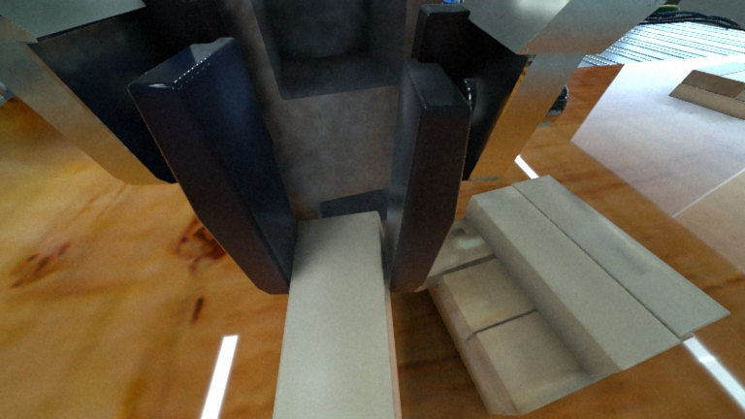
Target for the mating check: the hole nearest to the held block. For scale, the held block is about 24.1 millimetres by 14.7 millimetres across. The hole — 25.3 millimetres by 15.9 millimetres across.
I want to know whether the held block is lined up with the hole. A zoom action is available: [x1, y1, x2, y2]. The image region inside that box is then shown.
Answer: [140, 39, 520, 419]
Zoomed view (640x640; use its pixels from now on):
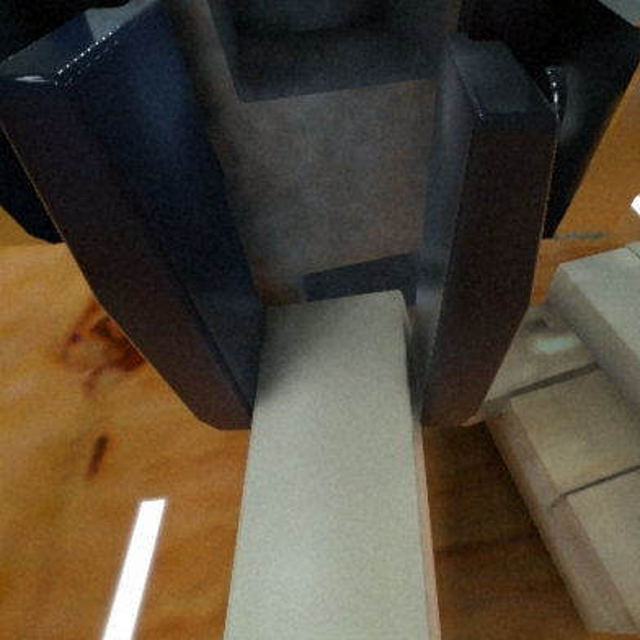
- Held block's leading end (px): (343, 316)
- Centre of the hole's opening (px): (367, 290)
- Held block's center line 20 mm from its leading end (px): (342, 426)
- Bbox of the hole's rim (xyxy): [293, 247, 429, 329]
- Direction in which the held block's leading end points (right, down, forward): [-0.06, -0.84, 0.53]
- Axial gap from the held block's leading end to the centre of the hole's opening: 4.3 mm
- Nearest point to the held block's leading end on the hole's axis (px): (372, 307)
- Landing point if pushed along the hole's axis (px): (339, 299)
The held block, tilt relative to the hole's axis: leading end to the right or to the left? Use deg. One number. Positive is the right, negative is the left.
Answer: 13
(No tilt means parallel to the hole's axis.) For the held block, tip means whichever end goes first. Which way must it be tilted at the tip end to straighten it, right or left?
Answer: left
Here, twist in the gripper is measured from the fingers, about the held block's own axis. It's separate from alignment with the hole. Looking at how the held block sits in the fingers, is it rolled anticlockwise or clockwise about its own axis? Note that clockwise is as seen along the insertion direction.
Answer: Anticlockwise
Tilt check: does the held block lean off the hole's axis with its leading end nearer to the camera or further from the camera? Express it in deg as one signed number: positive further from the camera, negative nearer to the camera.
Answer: -9
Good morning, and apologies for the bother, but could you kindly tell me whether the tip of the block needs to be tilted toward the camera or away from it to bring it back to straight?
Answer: Away
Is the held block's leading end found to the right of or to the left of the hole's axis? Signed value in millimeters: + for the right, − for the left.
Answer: -5.7
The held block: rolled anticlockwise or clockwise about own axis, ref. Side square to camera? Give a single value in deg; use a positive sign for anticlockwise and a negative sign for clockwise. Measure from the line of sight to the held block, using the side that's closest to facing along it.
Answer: 16
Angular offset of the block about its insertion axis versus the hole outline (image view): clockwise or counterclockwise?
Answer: counterclockwise
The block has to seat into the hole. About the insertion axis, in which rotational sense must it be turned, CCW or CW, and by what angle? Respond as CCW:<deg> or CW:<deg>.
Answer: CW:10
